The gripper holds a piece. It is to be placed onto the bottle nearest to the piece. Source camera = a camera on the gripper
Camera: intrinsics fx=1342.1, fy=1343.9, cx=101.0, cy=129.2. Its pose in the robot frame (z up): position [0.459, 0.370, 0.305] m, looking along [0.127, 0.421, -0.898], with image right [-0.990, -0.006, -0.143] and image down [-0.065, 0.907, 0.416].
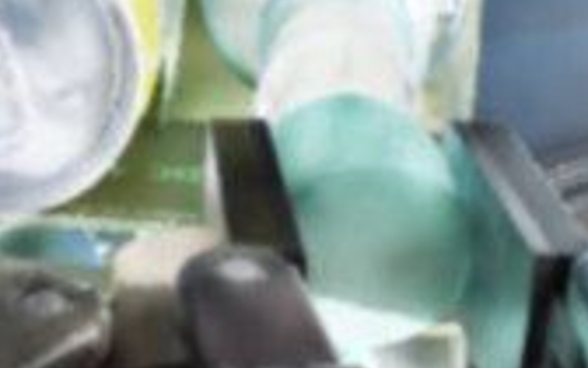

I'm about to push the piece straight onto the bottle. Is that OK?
No. Tilt the piece's tail end 8.1° left, pivoting on its leading end. Then slide it straight on.

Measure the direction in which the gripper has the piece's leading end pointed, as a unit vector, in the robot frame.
[0.14, 0.01, -0.99]

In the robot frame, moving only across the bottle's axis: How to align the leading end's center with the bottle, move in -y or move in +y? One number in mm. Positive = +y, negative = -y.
0.3

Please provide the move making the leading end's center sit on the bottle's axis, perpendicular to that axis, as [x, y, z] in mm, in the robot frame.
[-0.1, 0.3, 0.0]

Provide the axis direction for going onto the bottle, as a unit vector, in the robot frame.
[0.00, 0.00, -1.00]
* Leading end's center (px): [341, 180]
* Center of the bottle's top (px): [340, 147]
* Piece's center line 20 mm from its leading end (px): [368, 257]
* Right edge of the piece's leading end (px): [436, 171]
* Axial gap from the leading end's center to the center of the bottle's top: 10.6 mm
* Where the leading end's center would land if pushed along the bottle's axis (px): [339, 146]
